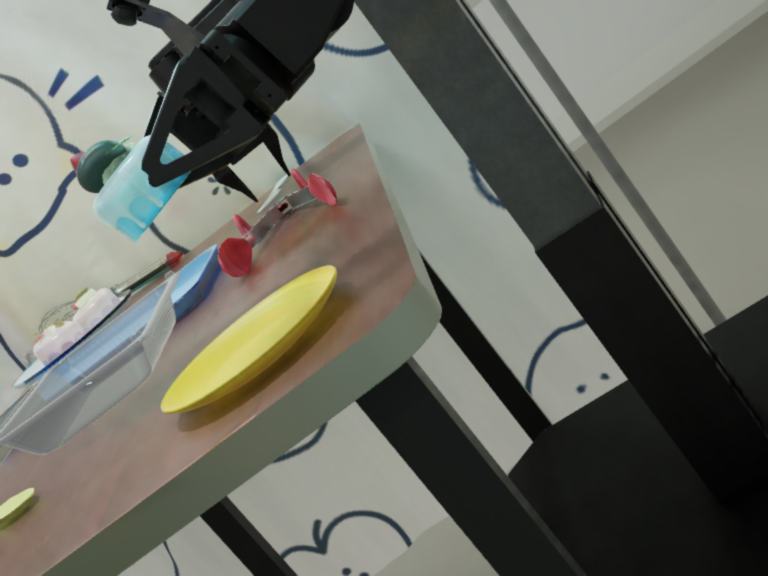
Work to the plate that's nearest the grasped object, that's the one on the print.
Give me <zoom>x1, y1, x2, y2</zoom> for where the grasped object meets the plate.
<zoom>10, 10, 430, 430</zoom>
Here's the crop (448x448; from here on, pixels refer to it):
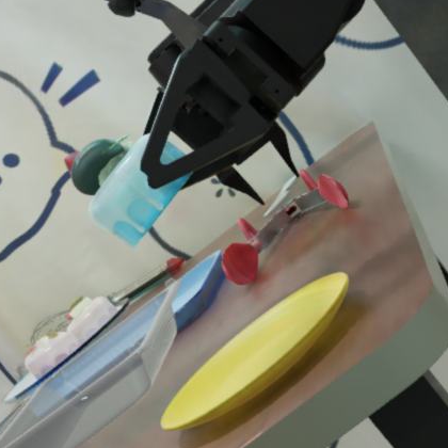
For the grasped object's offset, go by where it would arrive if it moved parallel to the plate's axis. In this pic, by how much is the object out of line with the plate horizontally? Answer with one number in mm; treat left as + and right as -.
-14.0 mm
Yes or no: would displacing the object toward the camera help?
Yes
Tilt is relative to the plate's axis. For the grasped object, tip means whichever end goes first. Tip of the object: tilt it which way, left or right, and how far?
13° to the left
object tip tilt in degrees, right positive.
13
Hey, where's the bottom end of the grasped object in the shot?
(165, 206)
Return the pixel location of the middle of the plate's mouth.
(254, 347)
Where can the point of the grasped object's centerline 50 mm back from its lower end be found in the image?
(98, 156)
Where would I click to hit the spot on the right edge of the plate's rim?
(342, 274)
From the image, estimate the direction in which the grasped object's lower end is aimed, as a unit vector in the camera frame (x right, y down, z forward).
[0.77, 0.60, 0.24]
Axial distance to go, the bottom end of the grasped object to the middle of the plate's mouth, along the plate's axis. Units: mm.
102.4 mm
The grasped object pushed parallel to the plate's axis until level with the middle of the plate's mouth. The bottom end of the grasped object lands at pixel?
(268, 330)
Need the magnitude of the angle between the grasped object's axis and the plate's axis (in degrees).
13°
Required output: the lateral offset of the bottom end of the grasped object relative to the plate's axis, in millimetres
19.8 mm
